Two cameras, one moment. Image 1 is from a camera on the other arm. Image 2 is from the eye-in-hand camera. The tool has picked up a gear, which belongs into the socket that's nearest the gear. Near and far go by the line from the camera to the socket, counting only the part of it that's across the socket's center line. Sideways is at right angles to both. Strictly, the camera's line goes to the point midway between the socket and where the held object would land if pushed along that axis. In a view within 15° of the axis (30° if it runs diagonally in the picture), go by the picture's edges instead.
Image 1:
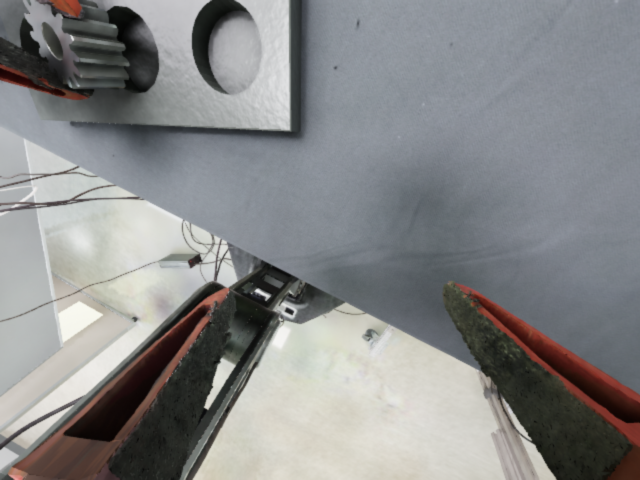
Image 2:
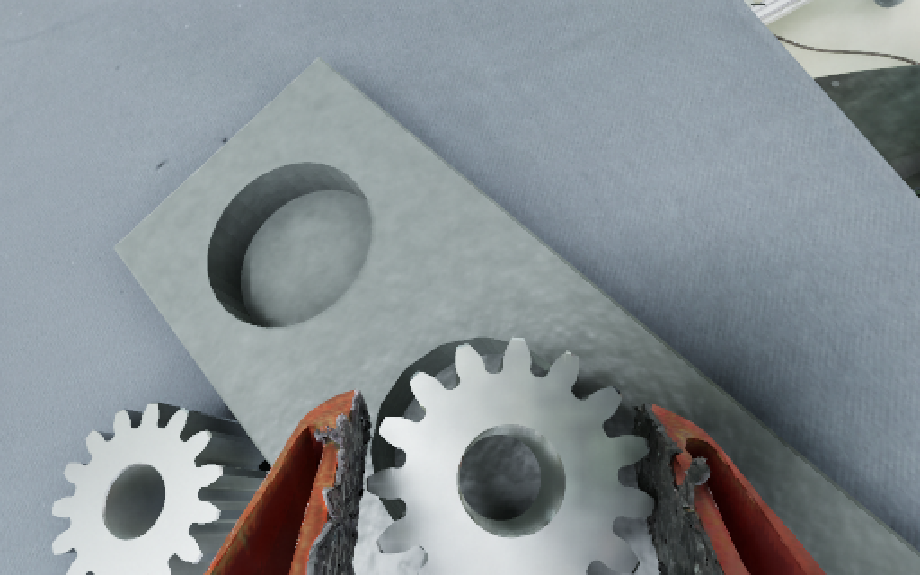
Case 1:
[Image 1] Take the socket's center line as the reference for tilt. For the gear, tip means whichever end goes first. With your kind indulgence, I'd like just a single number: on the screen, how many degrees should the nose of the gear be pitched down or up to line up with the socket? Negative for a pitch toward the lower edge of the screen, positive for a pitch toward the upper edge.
-10°
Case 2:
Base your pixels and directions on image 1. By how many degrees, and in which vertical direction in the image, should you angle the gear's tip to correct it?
10° down
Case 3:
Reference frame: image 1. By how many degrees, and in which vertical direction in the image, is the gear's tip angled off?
10° up
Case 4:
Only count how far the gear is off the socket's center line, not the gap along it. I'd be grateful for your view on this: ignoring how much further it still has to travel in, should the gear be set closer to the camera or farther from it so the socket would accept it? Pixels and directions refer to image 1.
closer
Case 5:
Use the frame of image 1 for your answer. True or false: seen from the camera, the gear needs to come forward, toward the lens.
True
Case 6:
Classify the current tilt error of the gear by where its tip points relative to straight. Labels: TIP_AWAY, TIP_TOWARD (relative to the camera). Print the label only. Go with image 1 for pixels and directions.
TIP_TOWARD
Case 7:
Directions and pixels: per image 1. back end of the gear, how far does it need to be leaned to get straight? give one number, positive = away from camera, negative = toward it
-10°
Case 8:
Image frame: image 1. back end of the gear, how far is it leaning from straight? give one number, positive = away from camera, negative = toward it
+10°
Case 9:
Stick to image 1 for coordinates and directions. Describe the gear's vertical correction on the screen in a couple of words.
Move it up
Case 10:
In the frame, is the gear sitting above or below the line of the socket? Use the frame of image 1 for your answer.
Below
